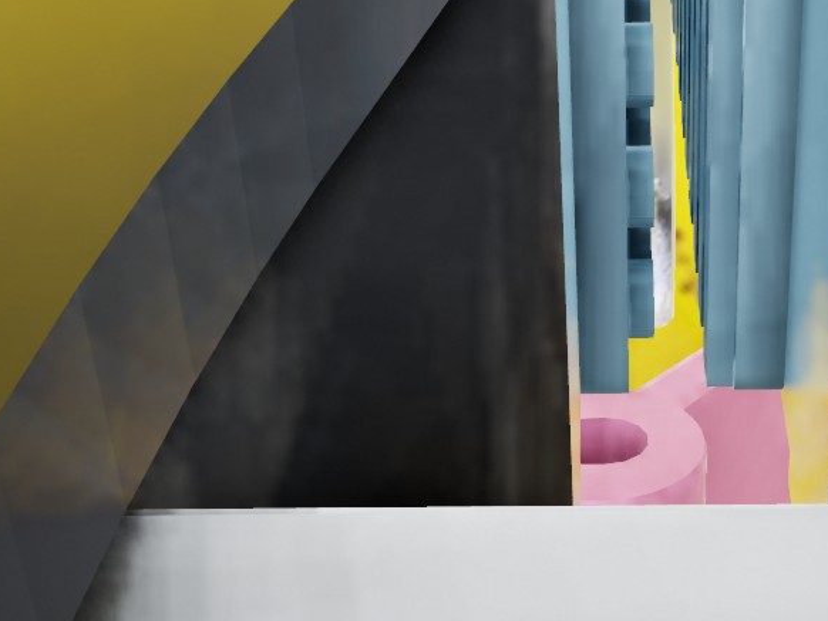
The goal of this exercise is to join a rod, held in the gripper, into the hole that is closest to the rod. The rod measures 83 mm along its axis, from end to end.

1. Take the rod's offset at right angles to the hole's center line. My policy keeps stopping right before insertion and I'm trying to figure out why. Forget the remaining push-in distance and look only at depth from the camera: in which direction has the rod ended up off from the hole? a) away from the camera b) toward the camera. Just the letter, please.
b

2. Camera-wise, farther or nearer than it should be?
Nearer

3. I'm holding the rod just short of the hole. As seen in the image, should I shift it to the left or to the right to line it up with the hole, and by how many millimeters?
To the left, 5 mm

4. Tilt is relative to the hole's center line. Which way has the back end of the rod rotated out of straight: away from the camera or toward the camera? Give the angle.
Toward the camera, 7°

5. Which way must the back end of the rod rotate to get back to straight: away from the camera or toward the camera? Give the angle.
Away from the camera, 7°

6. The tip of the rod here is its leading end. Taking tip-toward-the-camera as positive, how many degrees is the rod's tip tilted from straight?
-7 degrees
